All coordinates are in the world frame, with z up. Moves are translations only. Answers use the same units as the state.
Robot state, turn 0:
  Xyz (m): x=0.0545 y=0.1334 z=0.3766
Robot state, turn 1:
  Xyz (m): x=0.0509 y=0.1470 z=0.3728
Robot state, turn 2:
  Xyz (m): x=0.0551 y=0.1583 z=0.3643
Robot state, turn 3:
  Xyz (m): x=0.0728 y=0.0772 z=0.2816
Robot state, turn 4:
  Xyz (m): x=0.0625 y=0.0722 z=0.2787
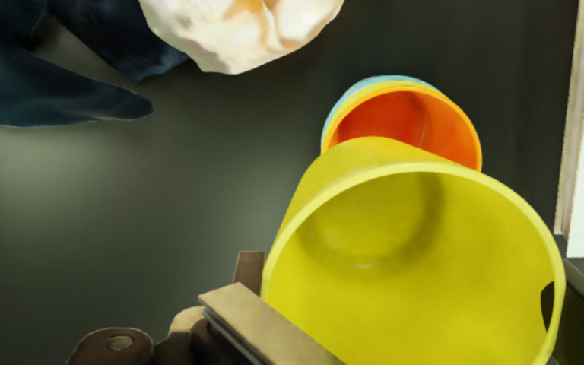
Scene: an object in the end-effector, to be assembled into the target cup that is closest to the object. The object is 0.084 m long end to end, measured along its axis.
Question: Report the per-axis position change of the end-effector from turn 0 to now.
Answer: x=0.0080 y=-0.0612 z=-0.0979

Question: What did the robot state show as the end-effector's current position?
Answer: x=0.0625 y=0.0722 z=0.2787
